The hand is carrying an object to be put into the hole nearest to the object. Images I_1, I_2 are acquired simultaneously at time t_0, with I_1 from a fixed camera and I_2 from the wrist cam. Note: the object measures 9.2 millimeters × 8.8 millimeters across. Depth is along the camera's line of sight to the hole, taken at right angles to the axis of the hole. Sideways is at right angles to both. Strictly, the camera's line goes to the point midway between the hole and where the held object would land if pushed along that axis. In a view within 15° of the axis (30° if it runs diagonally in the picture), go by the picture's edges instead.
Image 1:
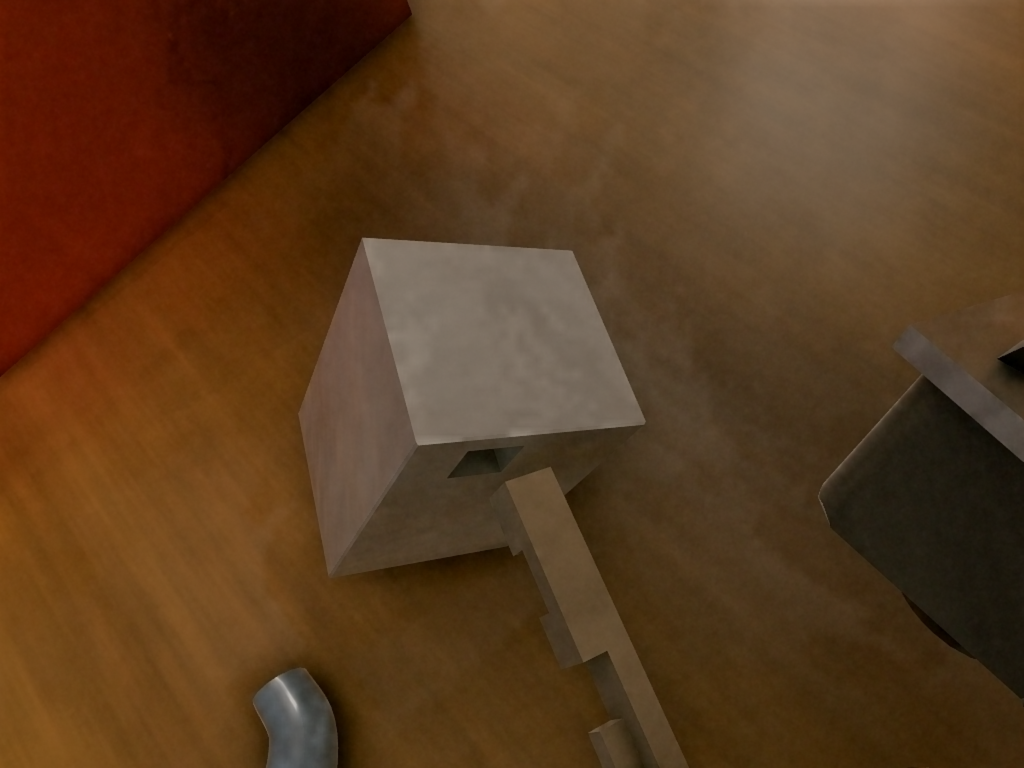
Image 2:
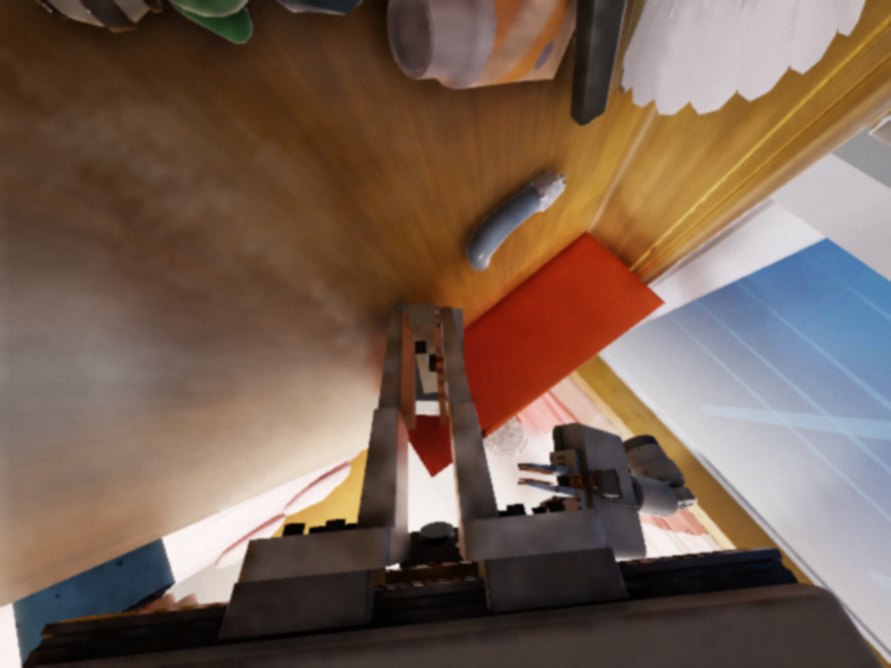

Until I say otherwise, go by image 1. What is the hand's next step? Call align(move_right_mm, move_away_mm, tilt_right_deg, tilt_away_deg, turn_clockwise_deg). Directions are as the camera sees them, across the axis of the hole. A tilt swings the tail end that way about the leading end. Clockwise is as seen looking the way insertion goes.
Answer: align(-4.6, -1.1, -6, -7, 6)
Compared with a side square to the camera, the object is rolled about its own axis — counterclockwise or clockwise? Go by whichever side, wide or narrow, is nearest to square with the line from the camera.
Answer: clockwise
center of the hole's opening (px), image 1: [485, 462]
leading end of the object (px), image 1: [519, 482]
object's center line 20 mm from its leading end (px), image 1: [567, 591]
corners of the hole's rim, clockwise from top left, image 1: [467, 451], [525, 445], [500, 472], [446, 478]
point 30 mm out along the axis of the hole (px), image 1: [537, 632]
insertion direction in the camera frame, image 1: [-0.29, -0.85, 0.44]
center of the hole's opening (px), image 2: [438, 385]
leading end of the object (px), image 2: [431, 385]
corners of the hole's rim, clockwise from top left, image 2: [429, 376], [447, 377], [447, 395], [428, 394]
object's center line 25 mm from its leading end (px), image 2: [429, 368]
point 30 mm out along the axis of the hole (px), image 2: [446, 369]
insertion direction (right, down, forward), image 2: [-0.15, 0.44, 0.89]
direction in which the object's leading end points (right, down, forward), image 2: [0.00, 0.50, 0.87]
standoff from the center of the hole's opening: 5.2 mm
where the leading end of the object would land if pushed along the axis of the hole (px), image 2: [430, 387]
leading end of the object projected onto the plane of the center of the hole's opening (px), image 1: [510, 456]
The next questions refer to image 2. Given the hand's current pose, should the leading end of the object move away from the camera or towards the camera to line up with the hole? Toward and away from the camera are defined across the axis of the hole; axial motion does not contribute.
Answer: away
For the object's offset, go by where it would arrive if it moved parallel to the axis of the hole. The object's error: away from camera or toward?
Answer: Toward the camera.
